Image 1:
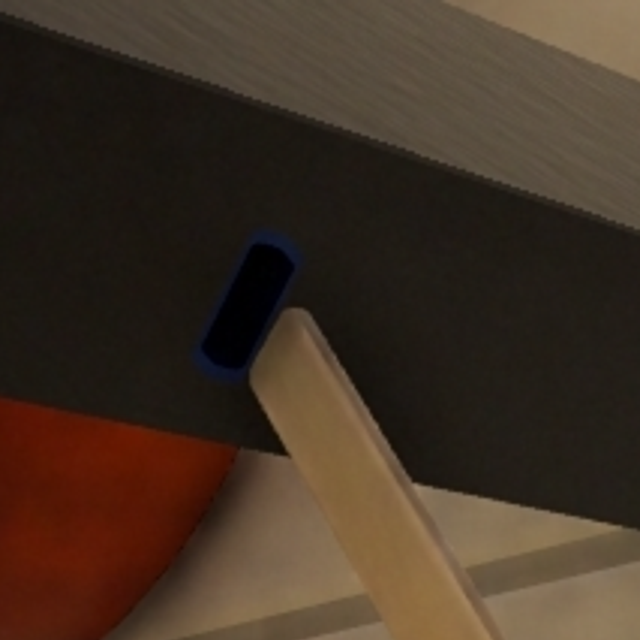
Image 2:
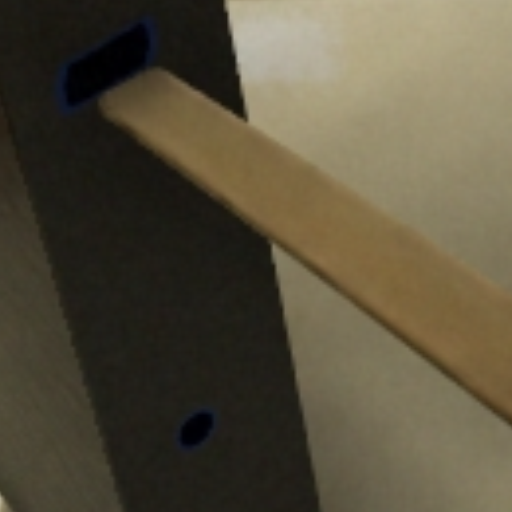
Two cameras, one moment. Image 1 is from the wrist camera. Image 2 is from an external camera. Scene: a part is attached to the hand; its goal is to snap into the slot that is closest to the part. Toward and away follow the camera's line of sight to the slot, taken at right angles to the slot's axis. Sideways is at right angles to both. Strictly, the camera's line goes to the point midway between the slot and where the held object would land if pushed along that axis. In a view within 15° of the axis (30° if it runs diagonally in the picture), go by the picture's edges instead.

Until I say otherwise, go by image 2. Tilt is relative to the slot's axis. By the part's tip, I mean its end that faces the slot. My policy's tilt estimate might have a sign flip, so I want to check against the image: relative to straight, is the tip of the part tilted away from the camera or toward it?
The tip is tilted away from the camera.
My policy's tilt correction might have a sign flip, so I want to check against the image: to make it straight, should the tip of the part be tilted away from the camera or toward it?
The tip should be tilted toward the camera.
